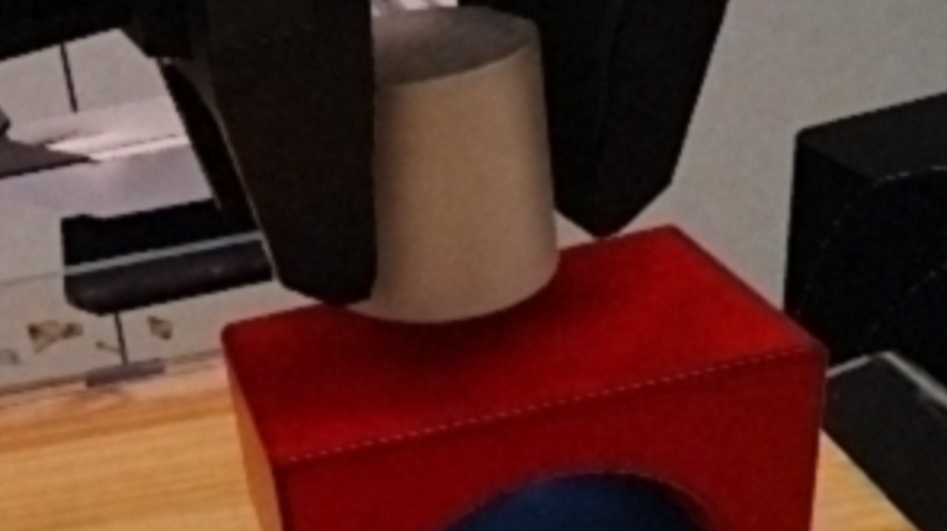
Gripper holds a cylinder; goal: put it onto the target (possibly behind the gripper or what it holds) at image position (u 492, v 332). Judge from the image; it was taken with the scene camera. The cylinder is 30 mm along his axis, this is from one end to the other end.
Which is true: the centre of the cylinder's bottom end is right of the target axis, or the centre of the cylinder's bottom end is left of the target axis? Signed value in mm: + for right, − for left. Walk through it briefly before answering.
Bottom at [434, 266], target at [492, 332]
Gap along the axis ≈ 4.3 mm
Pushed straight on, it lands at [437, 294]
Its miss has a component of 52.2 px left
Scale that way ≈ 8.73 px/mm
Offset = 52.2 / 8.73 = 6.0 mm
=> -6.0
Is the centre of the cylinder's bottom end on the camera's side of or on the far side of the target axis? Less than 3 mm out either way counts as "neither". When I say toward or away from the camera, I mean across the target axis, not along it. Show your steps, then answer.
Bottom at [434, 266], target at [492, 332]
Gap along the axis ≈ 4.3 mm
Pushed straight on, it lands at [437, 294]
Its miss has a component of 39.3 px away from the camera
Scale that way ≈ 4.75 px/mm
Offset = 39.3 / 4.75 = 8.3 mm
=> far side
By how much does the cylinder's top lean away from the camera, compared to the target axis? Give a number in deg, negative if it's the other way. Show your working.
Bottom at [434, 266]
20 mm back along its center line: [415, 118]
If it were straight, that would be at [422, 123]
The difference has a component of 6.3 px away from the camera
At about 3.73 px/mm, that's 6.3 / 3.73 = 1.7 mm
Its top leans asin(1.7 / 20) = 5° that way, so its bottom points towards the camera
=> 5
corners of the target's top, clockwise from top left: [216, 321], [675, 217], [835, 346], [273, 468]
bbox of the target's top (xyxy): [216, 217, 835, 468]
